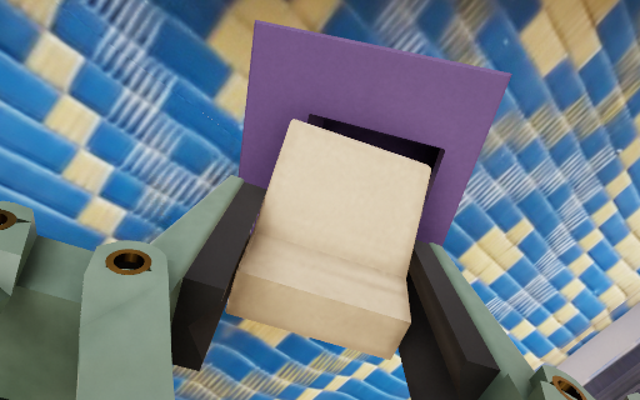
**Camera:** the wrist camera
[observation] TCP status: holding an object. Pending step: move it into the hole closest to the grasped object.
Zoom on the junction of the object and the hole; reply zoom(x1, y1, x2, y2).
zoom(190, 20, 540, 370)
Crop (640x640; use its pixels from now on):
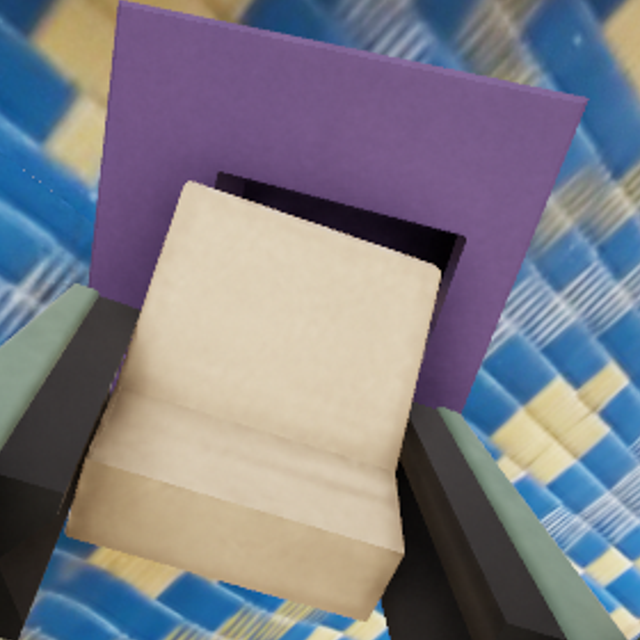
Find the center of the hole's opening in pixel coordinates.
[306, 318]
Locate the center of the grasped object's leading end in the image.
[269, 339]
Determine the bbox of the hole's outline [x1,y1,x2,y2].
[178, 170, 467, 455]
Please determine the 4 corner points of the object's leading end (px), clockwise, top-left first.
[187, 179], [437, 265], [338, 474], [119, 406]
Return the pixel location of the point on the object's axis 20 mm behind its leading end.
[271, 386]
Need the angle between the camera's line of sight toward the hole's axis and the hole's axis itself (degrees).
22.4
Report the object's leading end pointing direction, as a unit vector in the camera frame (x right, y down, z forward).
[0.03, -0.37, 0.93]
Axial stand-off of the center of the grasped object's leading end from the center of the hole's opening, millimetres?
15.5 mm
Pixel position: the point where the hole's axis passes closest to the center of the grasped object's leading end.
[289, 344]
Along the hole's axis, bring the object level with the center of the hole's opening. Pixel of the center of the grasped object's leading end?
[288, 314]
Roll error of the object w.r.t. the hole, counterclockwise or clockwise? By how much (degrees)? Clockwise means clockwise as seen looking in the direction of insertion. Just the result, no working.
6.8 degrees clockwise
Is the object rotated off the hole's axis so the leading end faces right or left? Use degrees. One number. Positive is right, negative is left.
-15.7
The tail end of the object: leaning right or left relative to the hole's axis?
Right
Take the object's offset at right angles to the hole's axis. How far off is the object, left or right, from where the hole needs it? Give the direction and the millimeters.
4.0 mm left
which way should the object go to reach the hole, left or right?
right
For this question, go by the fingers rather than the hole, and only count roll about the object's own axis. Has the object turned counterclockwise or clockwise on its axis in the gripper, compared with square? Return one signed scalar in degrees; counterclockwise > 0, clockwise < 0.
1.6
